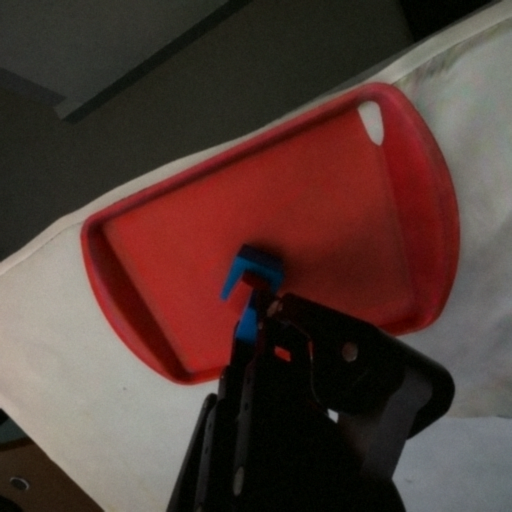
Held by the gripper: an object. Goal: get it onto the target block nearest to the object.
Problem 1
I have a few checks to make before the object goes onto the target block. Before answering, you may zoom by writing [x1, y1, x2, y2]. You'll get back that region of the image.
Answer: [190, 240, 330, 380]
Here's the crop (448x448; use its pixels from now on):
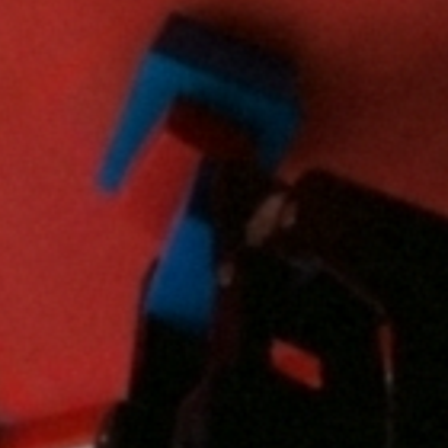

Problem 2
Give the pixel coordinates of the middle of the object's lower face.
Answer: [234, 221]

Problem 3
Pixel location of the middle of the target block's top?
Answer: [182, 199]

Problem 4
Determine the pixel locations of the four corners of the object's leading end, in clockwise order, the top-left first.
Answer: [202, 151], [310, 195], [265, 286], [162, 244]

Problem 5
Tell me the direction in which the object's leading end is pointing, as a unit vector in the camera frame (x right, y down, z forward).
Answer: [0.11, -0.29, 0.95]

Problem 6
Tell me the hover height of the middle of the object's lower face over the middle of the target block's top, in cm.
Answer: 0.30 cm

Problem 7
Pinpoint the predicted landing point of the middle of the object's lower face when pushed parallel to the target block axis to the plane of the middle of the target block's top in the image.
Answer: [235, 214]

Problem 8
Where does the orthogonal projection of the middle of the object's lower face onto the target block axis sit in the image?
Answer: [181, 205]

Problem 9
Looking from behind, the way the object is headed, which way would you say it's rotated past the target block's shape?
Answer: Counterclockwise.

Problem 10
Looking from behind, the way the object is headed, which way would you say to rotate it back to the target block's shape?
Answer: Clockwise.

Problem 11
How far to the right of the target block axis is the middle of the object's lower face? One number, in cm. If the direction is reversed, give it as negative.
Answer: 1.41

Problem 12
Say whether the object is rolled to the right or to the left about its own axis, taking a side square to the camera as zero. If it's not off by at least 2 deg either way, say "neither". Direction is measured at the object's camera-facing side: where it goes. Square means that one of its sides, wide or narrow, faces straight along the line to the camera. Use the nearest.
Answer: right
